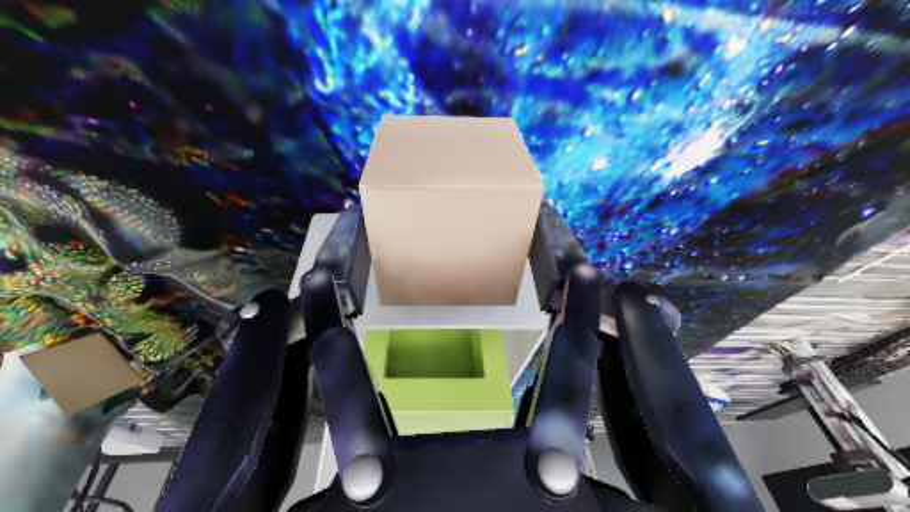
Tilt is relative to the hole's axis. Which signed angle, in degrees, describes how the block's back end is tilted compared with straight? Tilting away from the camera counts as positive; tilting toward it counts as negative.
+6°
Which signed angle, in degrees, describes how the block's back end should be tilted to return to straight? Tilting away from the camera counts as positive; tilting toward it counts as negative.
-6°
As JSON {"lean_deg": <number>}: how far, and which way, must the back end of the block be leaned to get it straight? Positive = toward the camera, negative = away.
{"lean_deg": 6}
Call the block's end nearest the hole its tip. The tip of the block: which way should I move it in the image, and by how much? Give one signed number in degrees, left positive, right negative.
6°
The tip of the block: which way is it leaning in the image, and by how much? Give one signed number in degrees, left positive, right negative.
-6°
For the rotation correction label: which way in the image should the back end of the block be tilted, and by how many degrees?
Right, 6°
